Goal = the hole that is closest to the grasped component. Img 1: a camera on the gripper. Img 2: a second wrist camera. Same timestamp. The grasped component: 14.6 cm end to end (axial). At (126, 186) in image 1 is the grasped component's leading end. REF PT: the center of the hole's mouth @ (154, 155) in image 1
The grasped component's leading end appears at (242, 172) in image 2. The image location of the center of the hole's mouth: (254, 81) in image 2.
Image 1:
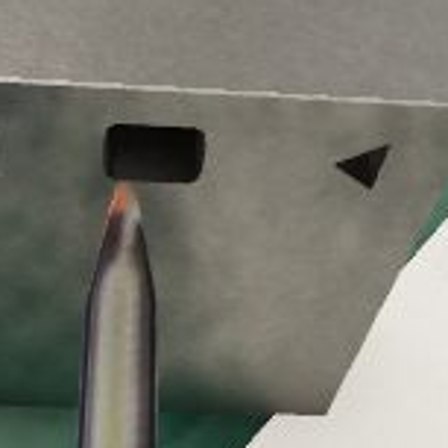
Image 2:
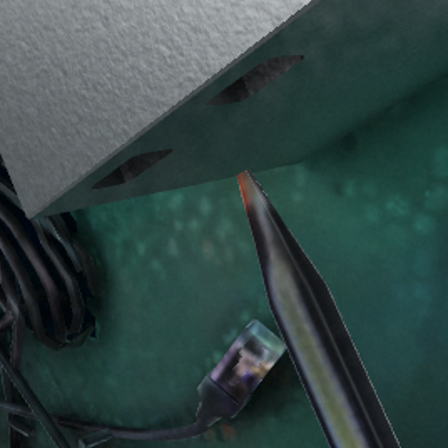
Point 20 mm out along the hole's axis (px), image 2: (305, 199)

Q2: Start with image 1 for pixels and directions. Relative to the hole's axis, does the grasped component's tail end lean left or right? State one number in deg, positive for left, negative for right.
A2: 0

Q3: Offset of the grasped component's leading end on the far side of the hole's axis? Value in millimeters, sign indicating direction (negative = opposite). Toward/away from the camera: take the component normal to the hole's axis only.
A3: -6.2

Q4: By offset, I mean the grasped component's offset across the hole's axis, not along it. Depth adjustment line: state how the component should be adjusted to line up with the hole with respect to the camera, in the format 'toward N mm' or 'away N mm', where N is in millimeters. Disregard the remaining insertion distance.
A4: away 6.2 mm
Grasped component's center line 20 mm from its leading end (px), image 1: (121, 306)
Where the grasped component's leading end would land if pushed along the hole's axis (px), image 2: (210, 96)
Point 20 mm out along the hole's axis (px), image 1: (152, 261)
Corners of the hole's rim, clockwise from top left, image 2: (200, 107), (268, 56), (310, 54), (242, 102)
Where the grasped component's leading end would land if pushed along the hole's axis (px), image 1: (128, 118)
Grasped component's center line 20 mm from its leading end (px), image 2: (296, 293)
